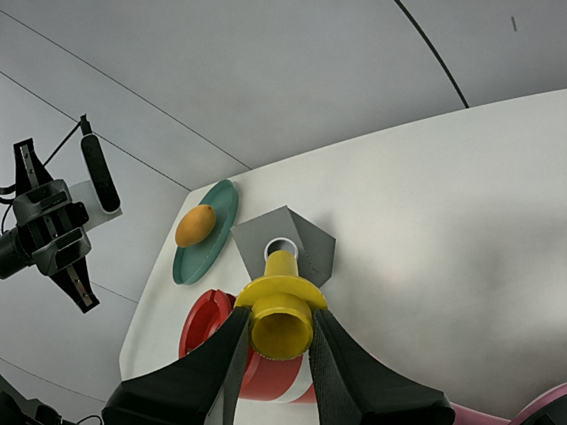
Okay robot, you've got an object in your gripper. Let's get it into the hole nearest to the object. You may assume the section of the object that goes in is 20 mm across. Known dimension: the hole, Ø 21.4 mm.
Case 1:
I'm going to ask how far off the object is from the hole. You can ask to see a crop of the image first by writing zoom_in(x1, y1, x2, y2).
zoom_in(210, 200, 330, 320)
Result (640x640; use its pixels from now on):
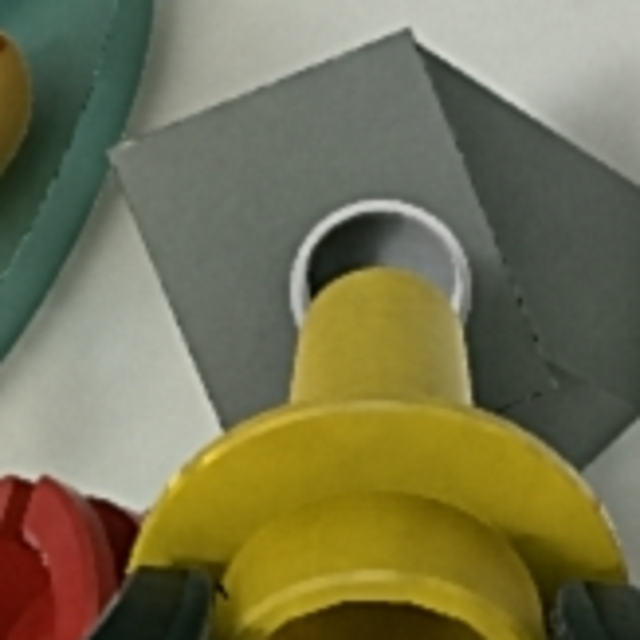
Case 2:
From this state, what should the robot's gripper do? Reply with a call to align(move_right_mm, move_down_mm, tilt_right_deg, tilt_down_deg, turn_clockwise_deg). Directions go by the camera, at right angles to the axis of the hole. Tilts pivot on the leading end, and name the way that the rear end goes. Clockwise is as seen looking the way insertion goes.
align(-0.1, -4.4, 0, -13, 0)
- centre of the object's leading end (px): (381, 343)
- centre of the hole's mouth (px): (380, 290)
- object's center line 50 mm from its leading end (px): (378, 545)
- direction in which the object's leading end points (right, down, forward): [0.00, -0.19, 0.98]
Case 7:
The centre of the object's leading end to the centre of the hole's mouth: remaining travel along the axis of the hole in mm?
Unclear when looking along the axis: probably 7 to 28 mm. A look from the side would settle it.
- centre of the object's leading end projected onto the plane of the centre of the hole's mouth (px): (381, 322)
